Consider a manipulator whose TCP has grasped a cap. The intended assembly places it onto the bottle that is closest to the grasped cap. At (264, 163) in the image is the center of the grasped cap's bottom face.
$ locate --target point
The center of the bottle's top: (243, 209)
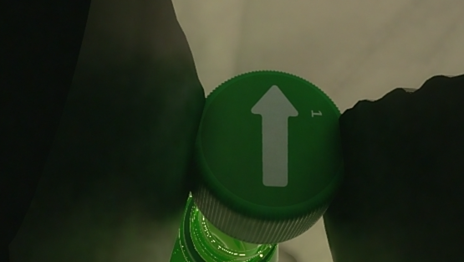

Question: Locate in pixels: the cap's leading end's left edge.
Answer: (188, 156)
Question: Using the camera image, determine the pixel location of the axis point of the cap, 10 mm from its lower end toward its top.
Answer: (272, 139)
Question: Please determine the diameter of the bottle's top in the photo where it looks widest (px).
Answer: 90
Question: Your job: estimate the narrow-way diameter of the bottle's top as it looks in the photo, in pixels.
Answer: 82
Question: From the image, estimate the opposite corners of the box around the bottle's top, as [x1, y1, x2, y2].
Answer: [200, 167, 283, 256]
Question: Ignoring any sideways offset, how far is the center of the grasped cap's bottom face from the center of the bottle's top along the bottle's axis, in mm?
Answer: 46.1 mm
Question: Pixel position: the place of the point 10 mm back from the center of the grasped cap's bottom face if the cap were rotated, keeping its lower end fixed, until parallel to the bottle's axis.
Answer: (279, 142)
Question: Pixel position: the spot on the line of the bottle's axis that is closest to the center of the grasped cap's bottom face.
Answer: (293, 143)
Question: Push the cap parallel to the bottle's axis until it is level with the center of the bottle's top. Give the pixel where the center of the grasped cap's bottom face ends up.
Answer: (220, 226)
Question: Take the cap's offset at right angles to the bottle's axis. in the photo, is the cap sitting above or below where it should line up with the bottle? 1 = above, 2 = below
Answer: 2
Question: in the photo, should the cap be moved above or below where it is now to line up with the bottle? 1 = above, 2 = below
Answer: 1
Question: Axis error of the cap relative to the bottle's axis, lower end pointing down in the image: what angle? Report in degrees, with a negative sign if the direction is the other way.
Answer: +3
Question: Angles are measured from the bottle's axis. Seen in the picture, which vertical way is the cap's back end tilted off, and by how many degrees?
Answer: Up, 3°
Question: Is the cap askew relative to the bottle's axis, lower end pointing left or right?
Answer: right
